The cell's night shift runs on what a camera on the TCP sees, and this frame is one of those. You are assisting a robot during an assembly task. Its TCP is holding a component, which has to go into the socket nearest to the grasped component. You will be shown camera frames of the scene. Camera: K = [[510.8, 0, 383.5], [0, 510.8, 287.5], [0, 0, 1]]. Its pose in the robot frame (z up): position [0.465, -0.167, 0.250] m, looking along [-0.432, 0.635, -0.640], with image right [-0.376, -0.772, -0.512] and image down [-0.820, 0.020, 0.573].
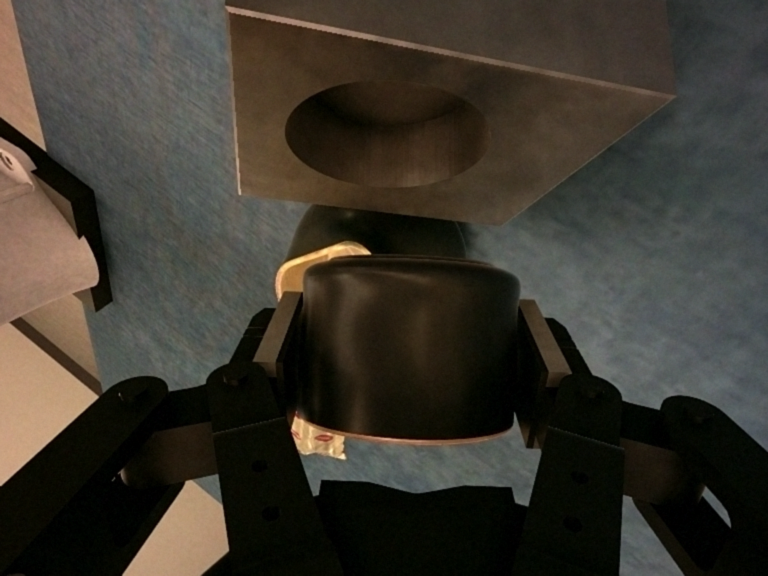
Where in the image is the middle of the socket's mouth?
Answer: (387, 144)
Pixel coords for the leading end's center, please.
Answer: (411, 263)
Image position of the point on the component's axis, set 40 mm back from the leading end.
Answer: (405, 413)
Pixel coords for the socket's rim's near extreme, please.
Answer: (385, 79)
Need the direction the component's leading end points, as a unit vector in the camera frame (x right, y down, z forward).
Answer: [0.04, -1.00, 0.04]
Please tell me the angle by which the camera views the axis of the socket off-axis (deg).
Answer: 60°
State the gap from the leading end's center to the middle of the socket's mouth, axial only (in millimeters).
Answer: 35 mm
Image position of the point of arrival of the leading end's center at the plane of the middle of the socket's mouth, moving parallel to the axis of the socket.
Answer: (413, 143)
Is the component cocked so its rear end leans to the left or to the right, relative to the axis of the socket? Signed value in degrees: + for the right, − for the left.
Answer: -1
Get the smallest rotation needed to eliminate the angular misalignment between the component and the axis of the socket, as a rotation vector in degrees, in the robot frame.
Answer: [5, 8, 6]
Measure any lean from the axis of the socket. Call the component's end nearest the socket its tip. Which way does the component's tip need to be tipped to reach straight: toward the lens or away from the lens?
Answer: Away from the lens, by 12°.
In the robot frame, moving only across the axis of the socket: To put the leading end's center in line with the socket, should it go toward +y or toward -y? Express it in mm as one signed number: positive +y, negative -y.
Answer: 6
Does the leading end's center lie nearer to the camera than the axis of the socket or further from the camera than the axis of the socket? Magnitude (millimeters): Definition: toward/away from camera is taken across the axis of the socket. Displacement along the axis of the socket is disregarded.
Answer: 0 mm
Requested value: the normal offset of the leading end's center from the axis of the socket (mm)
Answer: 7 mm
